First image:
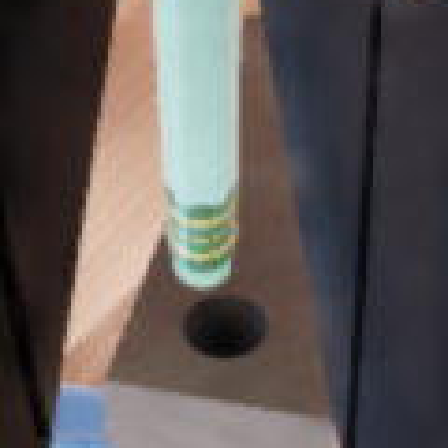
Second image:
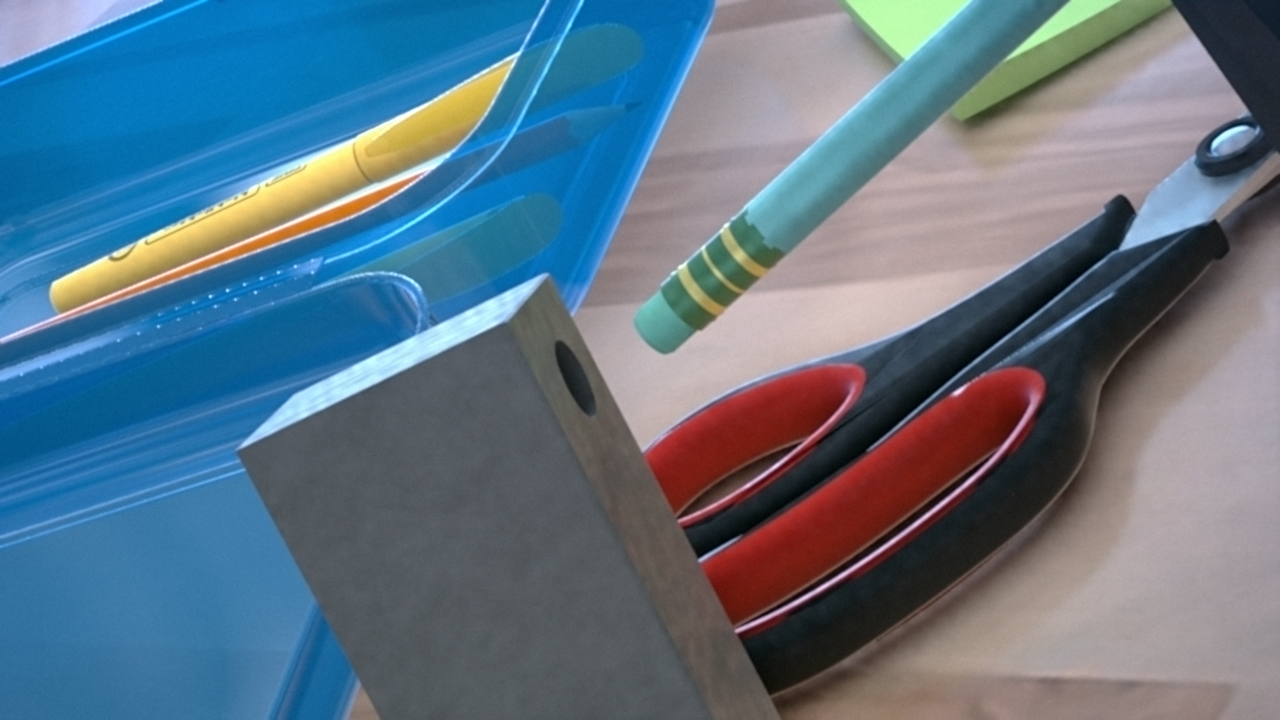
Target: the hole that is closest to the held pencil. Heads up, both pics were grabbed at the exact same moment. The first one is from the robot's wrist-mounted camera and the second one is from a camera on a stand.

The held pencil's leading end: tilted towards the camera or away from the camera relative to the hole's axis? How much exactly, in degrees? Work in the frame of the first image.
away, 17 degrees
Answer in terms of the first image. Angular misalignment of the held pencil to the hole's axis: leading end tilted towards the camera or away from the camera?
away
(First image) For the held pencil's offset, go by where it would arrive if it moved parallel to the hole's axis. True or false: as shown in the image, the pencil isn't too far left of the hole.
False
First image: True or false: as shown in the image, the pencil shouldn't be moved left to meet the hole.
True
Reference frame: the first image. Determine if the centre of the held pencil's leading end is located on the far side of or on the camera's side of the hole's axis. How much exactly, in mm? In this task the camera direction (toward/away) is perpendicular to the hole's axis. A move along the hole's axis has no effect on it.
far side, 0.3 mm
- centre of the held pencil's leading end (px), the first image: [202, 266]
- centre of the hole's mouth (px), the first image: [225, 326]
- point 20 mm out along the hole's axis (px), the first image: [225, 198]
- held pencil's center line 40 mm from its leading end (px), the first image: [198, 54]
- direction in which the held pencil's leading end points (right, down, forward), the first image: [-0.01, 0.66, 0.75]
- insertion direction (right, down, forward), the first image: [-0.01, 0.85, 0.52]
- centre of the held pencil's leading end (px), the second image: [649, 337]
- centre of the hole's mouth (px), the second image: [575, 378]
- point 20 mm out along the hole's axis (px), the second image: [728, 306]
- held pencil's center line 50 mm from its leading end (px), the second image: [965, 51]
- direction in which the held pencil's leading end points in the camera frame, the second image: [-0.70, 0.63, 0.34]
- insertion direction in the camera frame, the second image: [-0.88, 0.41, 0.25]
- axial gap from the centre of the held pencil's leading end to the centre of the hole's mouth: 9.5 mm
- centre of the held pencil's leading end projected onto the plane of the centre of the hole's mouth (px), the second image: [578, 371]
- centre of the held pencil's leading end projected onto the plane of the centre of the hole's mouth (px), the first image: [203, 324]
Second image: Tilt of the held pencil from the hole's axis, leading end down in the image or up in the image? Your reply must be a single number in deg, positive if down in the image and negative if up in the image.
16
